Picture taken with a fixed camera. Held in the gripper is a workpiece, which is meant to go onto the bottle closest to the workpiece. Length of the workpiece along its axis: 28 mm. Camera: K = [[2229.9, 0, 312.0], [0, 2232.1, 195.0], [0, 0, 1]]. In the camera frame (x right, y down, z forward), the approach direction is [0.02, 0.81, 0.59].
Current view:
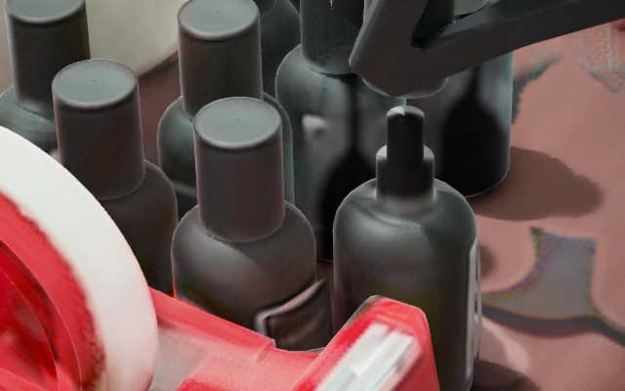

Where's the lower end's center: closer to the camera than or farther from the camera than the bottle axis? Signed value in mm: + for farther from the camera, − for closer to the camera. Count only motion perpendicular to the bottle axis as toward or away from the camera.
-0.3
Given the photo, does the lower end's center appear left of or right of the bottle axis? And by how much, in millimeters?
left, 0.2 mm
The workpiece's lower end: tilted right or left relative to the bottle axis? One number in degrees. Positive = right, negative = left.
-3
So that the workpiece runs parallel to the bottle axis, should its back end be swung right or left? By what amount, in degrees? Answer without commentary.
left, 3°
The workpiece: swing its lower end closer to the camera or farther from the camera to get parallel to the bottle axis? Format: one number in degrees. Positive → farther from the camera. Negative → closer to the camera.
1
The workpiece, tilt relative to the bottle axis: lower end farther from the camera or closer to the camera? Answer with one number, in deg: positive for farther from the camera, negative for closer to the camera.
-1
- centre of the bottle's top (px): [405, 116]
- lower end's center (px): [404, 75]
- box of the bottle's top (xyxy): [386, 105, 424, 126]
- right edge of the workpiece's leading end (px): [448, 78]
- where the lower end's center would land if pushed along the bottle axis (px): [404, 116]
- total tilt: 4°
